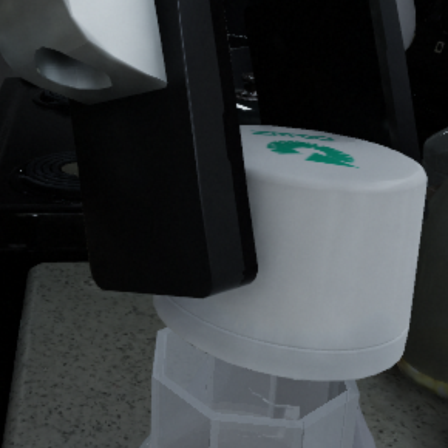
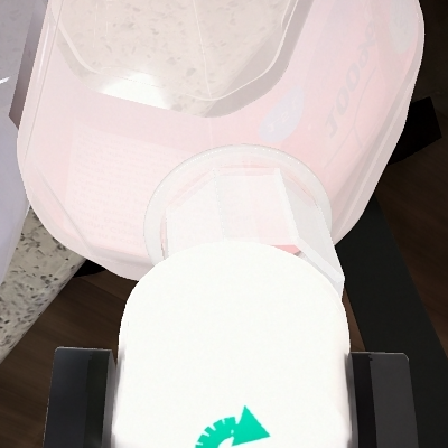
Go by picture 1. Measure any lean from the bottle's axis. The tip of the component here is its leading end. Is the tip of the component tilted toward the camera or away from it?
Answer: toward
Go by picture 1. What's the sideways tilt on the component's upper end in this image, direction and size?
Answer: Right, 3.6°
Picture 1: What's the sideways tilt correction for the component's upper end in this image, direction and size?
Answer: Left, 3.6°
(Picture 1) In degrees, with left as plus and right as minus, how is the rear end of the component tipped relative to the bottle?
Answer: -3.6°
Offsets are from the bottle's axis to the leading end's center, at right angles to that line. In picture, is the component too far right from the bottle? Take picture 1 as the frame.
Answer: Yes
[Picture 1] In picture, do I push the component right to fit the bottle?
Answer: No
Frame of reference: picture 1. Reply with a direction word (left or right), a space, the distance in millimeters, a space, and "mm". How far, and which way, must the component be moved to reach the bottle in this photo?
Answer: left 2.4 mm
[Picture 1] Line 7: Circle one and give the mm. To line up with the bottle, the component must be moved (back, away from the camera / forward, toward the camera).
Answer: Forward, toward the camera, 3.1 mm
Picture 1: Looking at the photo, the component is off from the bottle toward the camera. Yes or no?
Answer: No
